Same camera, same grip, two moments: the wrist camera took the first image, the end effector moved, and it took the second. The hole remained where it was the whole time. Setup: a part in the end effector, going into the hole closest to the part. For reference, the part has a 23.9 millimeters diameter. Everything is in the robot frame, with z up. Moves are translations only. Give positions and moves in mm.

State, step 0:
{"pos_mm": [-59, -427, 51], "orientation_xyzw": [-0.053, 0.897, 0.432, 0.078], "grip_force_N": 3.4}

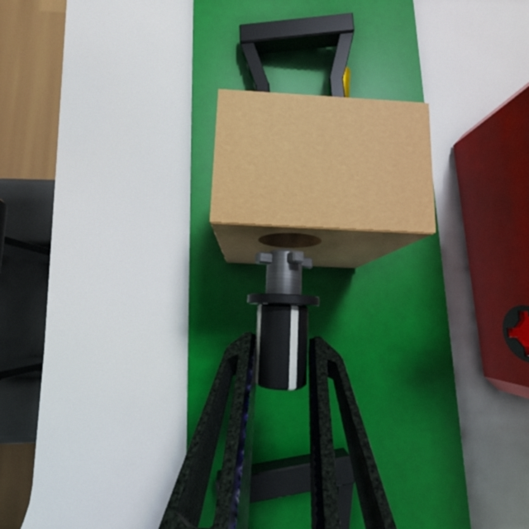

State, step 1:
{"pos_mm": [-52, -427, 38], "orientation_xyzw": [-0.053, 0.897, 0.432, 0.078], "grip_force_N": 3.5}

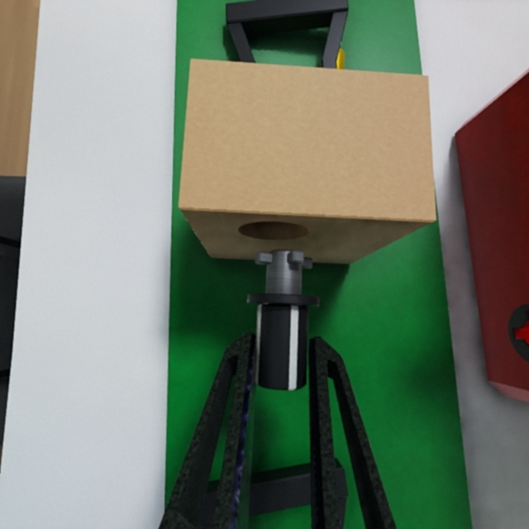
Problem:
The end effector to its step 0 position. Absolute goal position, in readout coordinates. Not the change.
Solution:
[-59, -427, 51]

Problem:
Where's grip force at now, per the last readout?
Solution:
3.5 N

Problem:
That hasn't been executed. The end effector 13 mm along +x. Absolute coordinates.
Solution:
[-39, -427, 38]
